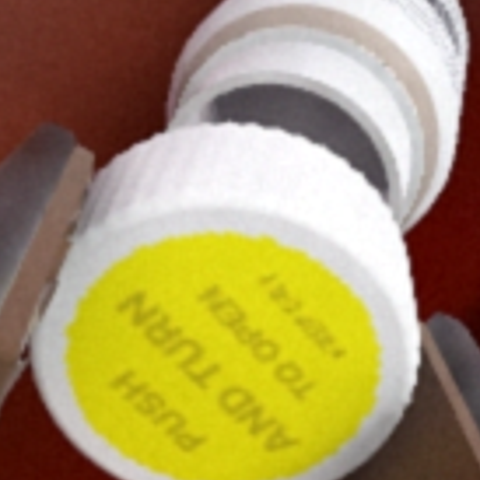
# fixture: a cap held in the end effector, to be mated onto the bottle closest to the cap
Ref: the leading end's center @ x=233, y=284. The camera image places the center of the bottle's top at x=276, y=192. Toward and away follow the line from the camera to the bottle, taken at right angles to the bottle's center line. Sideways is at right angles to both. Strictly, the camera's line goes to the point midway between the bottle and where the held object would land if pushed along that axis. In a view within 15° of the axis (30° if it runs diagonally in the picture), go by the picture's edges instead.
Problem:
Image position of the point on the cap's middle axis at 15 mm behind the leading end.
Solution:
x=223, y=369

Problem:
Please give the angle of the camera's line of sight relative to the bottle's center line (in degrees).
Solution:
26°

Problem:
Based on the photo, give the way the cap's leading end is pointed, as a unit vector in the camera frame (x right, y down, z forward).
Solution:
[-0.01, -0.51, 0.86]

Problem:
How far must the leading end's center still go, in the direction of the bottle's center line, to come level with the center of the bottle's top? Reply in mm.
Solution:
21.2 mm

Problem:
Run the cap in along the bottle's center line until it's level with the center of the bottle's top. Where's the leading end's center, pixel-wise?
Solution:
x=273, y=205

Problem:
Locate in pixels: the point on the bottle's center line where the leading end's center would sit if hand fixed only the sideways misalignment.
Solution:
x=237, y=270

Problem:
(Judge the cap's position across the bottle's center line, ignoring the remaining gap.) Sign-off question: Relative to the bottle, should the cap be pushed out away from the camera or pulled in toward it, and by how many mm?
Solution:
In toward the camera, 1.7 mm

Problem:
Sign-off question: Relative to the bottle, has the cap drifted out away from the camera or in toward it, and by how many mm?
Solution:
Out away from the camera, 1.7 mm
